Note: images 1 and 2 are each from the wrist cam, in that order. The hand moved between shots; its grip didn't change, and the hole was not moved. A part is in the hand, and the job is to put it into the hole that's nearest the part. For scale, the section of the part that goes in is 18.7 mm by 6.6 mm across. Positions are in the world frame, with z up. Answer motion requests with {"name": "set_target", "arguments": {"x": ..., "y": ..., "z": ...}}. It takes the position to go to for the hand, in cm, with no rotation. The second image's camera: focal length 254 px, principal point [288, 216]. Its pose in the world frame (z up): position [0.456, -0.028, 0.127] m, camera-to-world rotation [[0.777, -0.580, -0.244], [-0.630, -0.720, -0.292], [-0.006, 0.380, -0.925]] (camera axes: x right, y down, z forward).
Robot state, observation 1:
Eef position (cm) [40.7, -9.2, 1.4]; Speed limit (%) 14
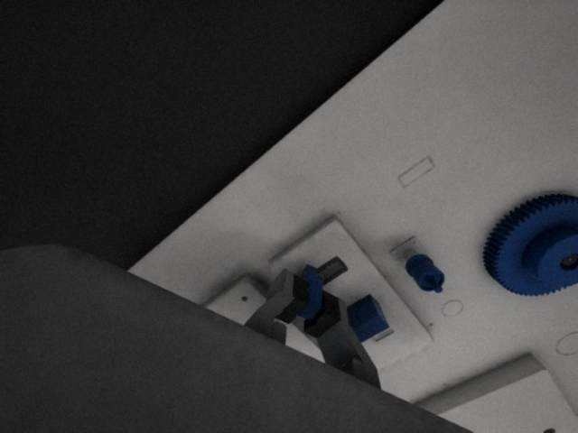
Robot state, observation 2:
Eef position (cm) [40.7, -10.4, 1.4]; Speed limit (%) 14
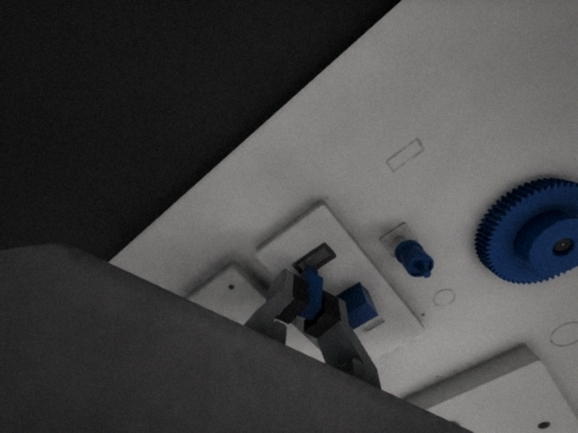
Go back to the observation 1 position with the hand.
{"name": "set_target", "arguments": {"x": 40.7, "y": -9.2, "z": 1.4}}
